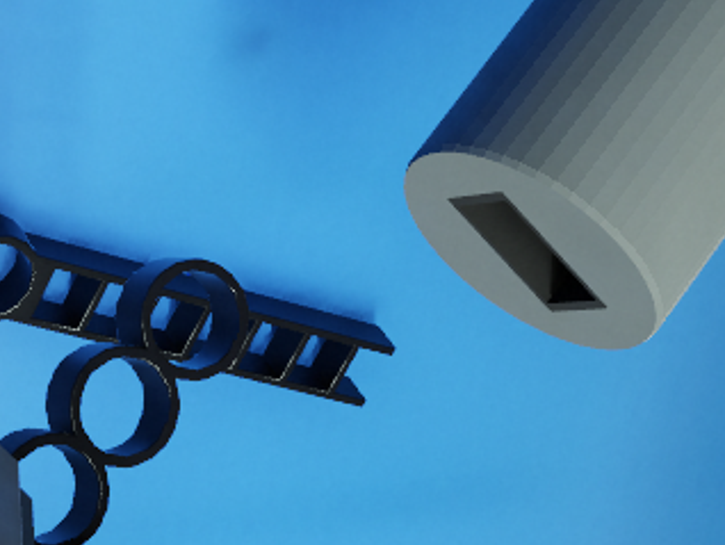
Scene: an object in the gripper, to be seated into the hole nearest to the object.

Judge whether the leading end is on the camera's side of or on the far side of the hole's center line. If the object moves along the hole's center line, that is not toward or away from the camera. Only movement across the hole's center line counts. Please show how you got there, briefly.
Leading end at (219,273), hole at (527,253)
Gap along the axis ≈ 11.4 mm
Pushed straight in, it lands at (300,169)
Its miss has a component of 67.4 px away from the camera
Scale that way ≈ 5.38 px/mm
Offset = 67.4 / 5.38 = 12.5 mm
Answer: Far side
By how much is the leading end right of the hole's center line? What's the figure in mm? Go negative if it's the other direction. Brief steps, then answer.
Leading end at (219,273), hole at (527,253)
Gap along the axis ≈ 11.4 mm
Pushed straight in, it lands at (300,169)
Its miss has a component of 231.0 px left
Scale that way ≈ 12.69 px/mm
Offset = 231.0 / 12.69 = 18.2 mm
Answer: -18.2
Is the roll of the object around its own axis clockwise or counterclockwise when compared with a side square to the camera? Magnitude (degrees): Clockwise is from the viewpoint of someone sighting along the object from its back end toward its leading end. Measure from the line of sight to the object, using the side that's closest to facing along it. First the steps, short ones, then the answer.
Across its leading end, its midline runs from (190,243) to (247,302)
Square to the camera, that would run from (185,245) to (253,300)
So it's rolled about 23° clockwise
Answer: Clockwise, 23°
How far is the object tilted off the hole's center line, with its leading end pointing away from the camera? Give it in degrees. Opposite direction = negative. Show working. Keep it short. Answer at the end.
Leading end at (219,273)
20 mm back along its center line: (66,461)
If it were straight, that would be at (72,461)
The difference has a component of 5.2 px away from the camera
At about 3.59 px/mm, that's 5.2 / 3.59 = 1.4 mm
Its back end leans asin(1.4 / 20) = 4° that way, so its leading end points towards the camera
Answer: -4
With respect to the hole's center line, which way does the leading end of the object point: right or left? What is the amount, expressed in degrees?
Right, 1°
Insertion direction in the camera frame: [0.60, -0.76, 0.25]
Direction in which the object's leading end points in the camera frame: [0.63, -0.76, 0.17]
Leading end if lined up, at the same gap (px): (443,364)
